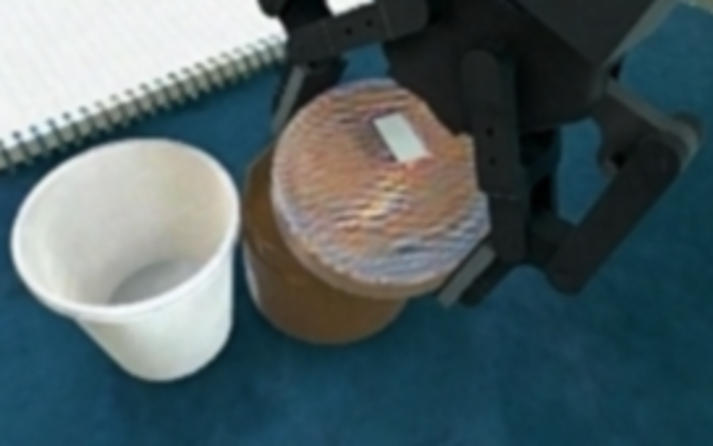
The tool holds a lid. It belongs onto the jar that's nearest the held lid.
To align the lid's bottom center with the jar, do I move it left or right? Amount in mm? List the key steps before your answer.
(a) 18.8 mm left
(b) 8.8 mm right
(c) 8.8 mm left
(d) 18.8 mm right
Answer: Bottom at (384, 190), jar at (336, 190)
Gap along the axis ≈ 18.9 mm
Pushed straight on, it lands at (380, 219)
Its miss has a component of 46.3 px right
Scale that way ≈ 2.46 px/mm
Offset = 46.3 / 2.46 = 18.8 mm
Answer: a
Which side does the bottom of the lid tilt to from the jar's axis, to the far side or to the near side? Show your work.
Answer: Bottom at (384, 190)
10 mm back along its center line: (387, 178)
If it were straight, that would be at (386, 174)
The difference has a component of 4.3 px to the near side
At about 2.1 px/mm, that's 4.3 / 2.1 = 2.0 mm
Its back end leans asin(2.0 / 10) = 12° that way, so its bottom points to the far side
Answer: far side
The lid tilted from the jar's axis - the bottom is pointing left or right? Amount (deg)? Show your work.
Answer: Bottom at (384, 190)
10 mm back along its center line: (387, 178)
If it were straight, that would be at (386, 174)
The difference has a component of 1.5 px right
At about 2.72 px/mm, that's 1.5 / 2.72 = 0.6 mm
Its back end leans asin(0.6 / 10) = 3° that way, so its bottom points left
Answer: left, 3°
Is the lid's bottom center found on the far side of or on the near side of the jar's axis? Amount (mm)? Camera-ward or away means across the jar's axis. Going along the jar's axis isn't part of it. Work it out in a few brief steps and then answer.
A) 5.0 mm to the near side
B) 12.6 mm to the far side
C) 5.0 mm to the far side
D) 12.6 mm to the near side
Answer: Bottom at (384, 190), jar at (336, 190)
Gap along the axis ≈ 18.9 mm
Pushed straight on, it lands at (380, 219)
Its miss has a component of 25.0 px to the near side
Scale that way ≈ 1.98 px/mm
Offset = 25.0 / 1.98 = 12.6 mm
Answer: D
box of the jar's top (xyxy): [243, 124, 426, 269]
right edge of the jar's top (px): (428, 198)
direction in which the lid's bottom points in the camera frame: [-0.16, 0.49, 0.86]
